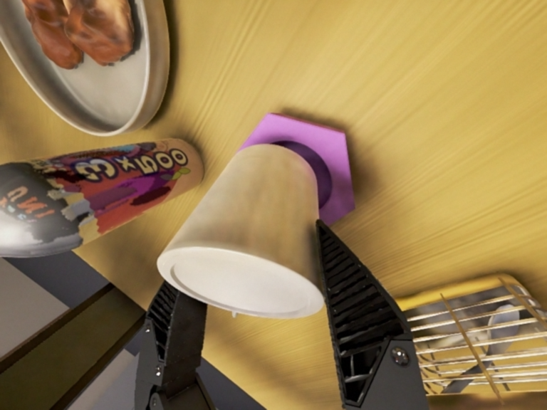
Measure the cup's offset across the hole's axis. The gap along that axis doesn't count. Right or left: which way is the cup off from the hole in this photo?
It's off to the left.

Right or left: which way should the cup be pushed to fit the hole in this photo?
It should be pushed to the right.

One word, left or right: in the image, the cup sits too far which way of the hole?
left

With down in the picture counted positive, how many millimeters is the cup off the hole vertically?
-4.7 mm

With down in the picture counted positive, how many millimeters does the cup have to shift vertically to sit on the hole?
4.7 mm

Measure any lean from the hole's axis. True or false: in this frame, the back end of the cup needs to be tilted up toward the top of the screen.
True

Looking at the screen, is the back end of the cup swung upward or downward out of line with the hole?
downward

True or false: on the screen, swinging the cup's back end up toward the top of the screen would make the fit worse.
False

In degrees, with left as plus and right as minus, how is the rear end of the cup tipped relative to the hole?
-8°
